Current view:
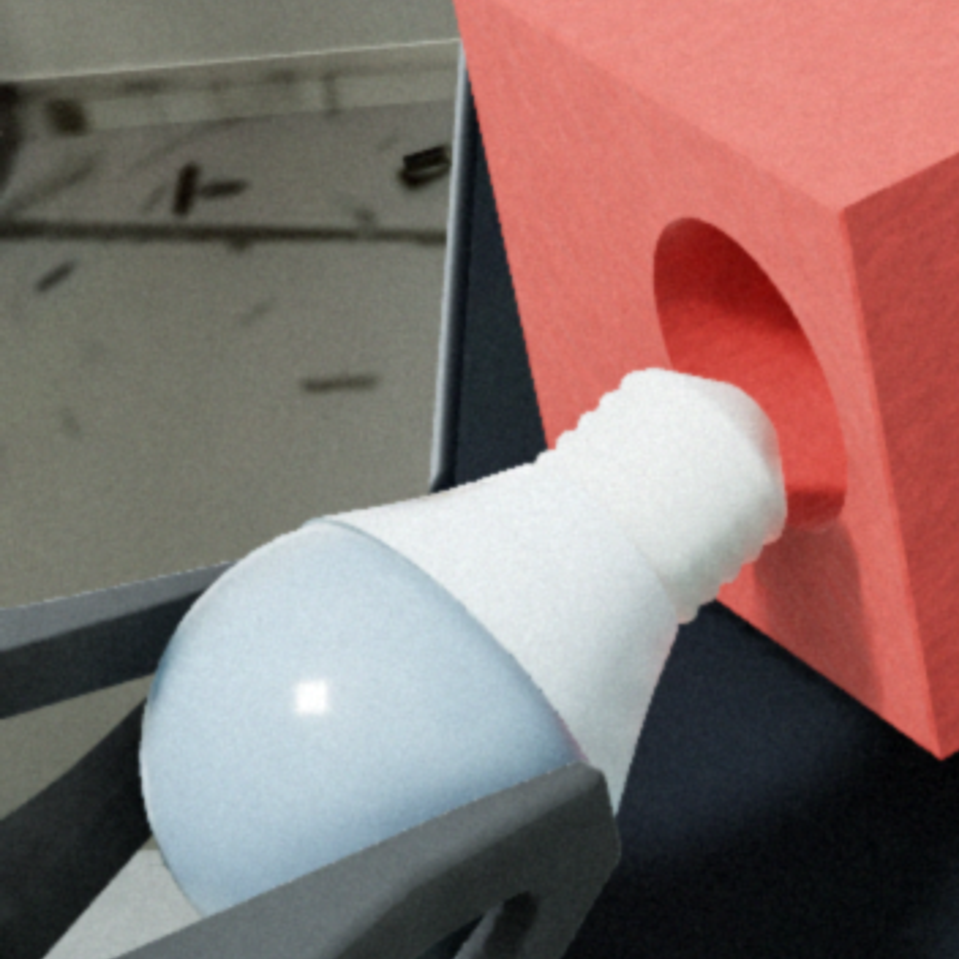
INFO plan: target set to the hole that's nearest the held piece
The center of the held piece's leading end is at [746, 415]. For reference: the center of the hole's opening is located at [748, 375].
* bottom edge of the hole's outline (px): [825, 530]
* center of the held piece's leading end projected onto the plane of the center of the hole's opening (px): [777, 400]
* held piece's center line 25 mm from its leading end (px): [599, 553]
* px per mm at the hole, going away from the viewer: 3.4
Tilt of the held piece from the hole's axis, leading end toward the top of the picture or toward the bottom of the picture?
up
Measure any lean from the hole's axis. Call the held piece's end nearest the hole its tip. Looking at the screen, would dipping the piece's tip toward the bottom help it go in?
Yes
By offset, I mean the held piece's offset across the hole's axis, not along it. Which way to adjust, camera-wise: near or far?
Far.
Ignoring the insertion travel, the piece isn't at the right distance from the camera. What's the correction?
Move it farther from the camera.
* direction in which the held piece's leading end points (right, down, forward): [0.68, -0.64, 0.37]
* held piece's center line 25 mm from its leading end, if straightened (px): [568, 504]
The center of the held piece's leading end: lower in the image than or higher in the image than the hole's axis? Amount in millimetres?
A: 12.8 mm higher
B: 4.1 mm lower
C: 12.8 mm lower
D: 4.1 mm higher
B
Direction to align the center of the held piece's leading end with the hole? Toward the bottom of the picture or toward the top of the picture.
up
